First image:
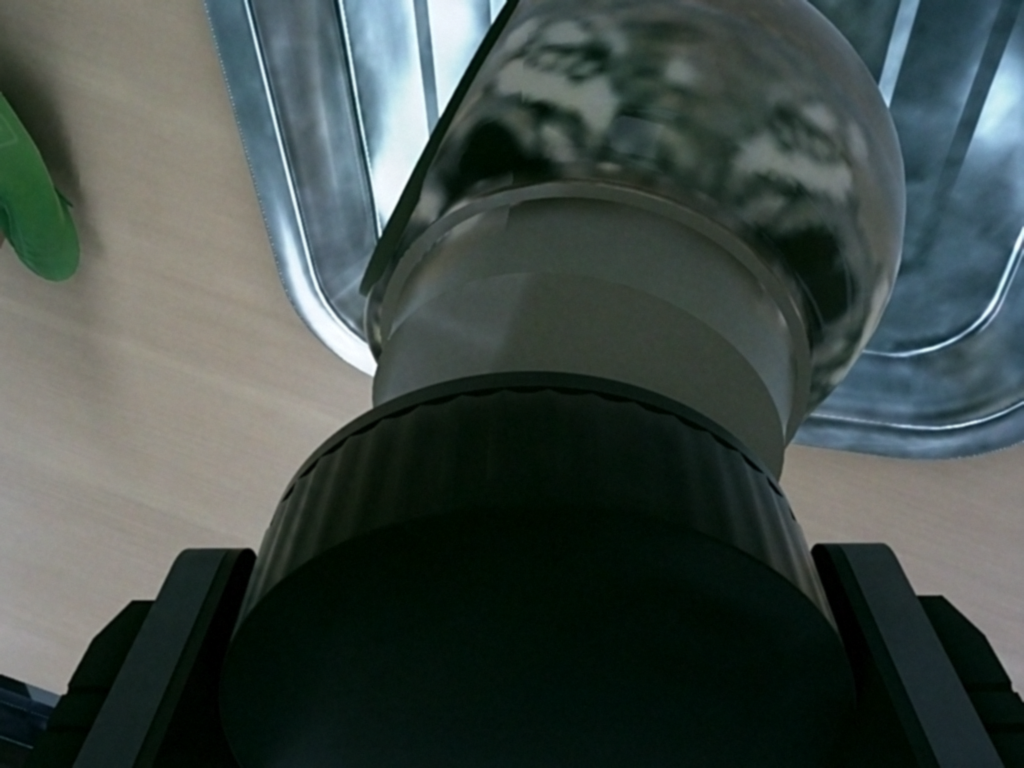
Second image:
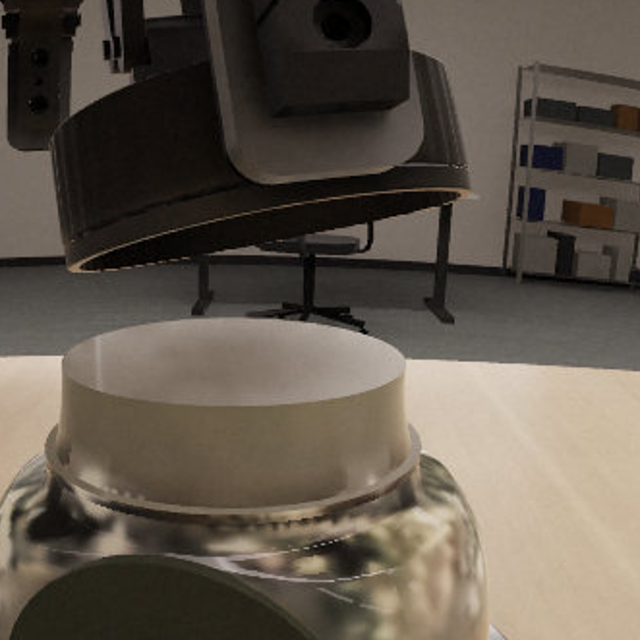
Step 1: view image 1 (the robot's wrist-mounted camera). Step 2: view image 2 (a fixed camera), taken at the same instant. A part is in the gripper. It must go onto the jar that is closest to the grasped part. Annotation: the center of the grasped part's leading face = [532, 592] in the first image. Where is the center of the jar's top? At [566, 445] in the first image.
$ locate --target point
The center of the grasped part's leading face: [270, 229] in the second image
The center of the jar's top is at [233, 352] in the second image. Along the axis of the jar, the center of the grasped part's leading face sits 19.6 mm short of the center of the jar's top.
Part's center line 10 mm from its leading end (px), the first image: [532, 661]
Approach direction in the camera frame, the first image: [0.24, -0.66, 0.72]
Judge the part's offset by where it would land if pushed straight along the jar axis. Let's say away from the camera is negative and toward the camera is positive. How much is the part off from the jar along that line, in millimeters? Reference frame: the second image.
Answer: -1 mm
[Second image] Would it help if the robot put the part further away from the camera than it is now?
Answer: No
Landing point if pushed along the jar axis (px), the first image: [563, 471]
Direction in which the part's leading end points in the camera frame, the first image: [0.02, -0.54, 0.84]
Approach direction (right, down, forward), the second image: [-0.05, 0.92, 0.39]
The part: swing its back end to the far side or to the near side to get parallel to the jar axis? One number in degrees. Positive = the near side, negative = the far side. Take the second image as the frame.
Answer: 10
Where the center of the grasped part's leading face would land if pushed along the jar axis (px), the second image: [266, 351]
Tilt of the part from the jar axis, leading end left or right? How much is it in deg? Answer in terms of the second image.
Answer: Right, 12°
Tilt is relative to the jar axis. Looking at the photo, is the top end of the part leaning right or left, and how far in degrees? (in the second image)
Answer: Left, 12°
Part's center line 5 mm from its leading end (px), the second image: [264, 198]
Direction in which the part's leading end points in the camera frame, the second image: [0.18, 0.95, 0.25]
